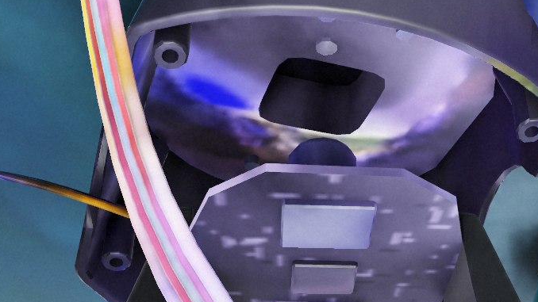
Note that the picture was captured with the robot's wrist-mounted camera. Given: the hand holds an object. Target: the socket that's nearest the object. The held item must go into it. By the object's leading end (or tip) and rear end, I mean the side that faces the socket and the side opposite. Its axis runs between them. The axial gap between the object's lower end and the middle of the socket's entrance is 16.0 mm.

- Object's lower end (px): (322, 153)
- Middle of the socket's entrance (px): (320, 98)
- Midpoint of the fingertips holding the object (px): (324, 229)
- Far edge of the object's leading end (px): (322, 172)
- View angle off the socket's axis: 52 degrees
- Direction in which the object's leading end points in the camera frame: [-0.02, -0.84, 0.55]
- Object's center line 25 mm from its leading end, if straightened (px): (323, 282)
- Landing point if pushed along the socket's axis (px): (321, 82)
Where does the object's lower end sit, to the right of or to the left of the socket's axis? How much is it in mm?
Right, 0.2 mm
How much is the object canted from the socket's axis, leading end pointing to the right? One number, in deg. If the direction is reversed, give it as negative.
0
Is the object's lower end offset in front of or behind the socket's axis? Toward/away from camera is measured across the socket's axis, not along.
In front
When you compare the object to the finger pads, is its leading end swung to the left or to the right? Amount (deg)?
0 degrees
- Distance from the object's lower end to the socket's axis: 4.9 mm
